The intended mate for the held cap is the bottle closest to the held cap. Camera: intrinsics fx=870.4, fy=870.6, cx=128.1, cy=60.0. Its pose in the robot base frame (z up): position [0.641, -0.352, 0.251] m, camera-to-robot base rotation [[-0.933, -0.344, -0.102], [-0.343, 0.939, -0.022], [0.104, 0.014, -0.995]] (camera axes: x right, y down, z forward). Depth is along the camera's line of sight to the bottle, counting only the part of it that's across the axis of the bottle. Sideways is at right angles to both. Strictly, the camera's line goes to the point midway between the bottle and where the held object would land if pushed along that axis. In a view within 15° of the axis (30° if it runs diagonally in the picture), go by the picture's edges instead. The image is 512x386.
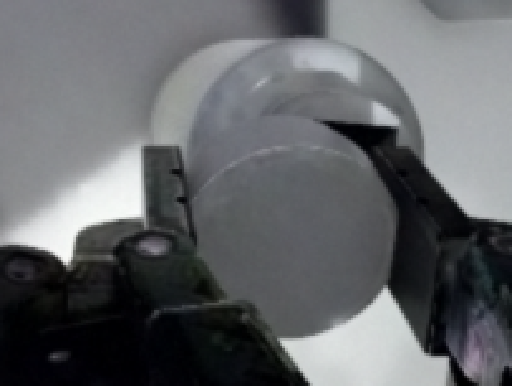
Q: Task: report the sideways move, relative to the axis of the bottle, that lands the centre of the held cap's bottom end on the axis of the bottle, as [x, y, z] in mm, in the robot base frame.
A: [-13.8, -9.4, 0.0]
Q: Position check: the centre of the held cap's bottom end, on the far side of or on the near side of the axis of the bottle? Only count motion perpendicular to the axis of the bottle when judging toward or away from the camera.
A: near side
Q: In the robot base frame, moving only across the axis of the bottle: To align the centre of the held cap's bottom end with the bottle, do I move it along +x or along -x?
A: -x
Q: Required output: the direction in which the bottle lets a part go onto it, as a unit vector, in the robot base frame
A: [0.00, 0.00, -1.00]
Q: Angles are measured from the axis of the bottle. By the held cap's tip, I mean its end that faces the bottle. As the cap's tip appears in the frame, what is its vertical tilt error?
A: Tip tilted up
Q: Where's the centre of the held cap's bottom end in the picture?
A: (274, 201)
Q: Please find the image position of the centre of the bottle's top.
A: (343, 174)
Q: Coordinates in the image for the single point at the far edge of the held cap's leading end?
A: (353, 238)
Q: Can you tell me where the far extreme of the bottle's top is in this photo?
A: (411, 209)
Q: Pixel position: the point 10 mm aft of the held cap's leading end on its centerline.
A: (283, 228)
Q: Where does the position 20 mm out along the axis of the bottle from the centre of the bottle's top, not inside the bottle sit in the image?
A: (382, 189)
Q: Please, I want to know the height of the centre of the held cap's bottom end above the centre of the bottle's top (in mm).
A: 7 mm
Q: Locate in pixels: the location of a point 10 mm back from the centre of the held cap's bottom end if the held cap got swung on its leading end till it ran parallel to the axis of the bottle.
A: (288, 210)
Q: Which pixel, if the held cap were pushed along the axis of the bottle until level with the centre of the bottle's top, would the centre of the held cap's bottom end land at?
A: (265, 195)
